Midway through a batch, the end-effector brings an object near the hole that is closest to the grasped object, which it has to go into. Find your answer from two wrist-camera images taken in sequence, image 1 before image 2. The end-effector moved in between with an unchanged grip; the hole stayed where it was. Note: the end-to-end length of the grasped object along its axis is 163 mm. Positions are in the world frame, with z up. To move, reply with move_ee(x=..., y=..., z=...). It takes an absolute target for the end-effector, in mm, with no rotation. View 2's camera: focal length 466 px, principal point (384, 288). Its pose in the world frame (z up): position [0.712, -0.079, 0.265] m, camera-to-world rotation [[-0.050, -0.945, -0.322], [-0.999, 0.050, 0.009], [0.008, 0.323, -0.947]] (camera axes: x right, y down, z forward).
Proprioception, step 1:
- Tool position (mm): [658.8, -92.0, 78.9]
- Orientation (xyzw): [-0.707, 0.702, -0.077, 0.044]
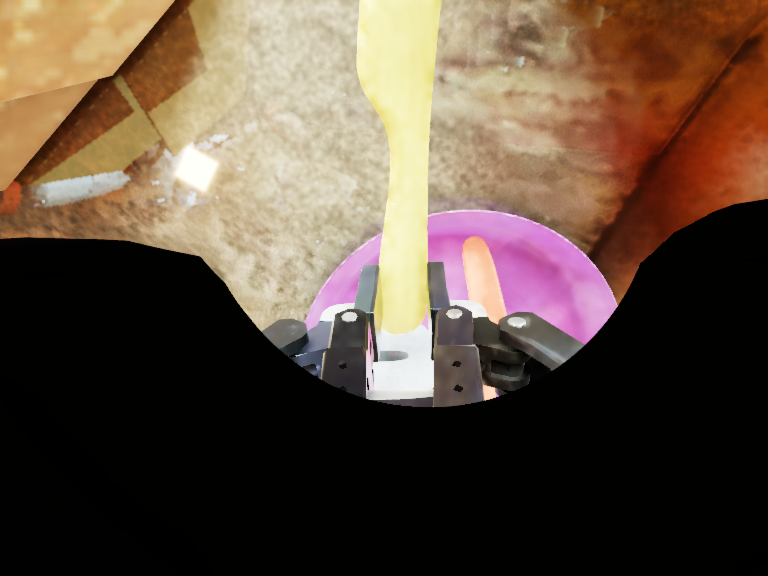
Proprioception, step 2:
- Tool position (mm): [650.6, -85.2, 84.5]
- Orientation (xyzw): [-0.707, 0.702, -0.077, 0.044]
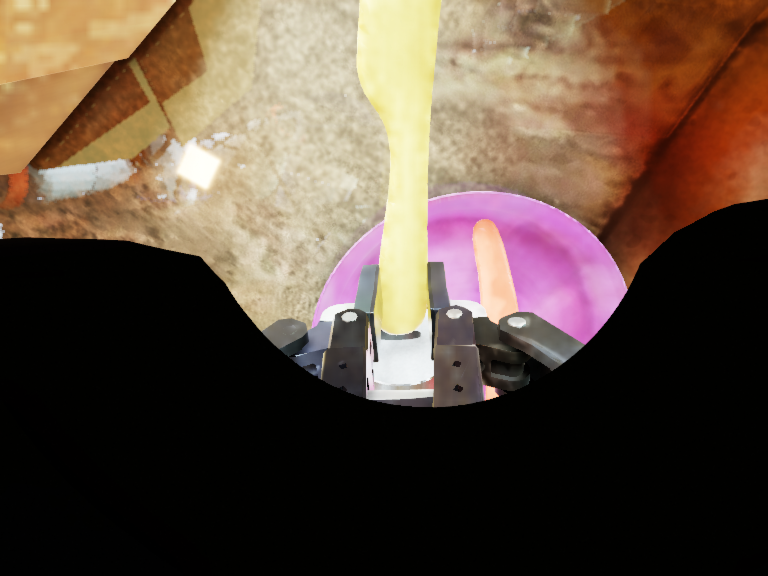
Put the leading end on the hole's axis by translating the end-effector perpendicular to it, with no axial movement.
move_ee(x=655.1, y=-85.3, z=75.5)
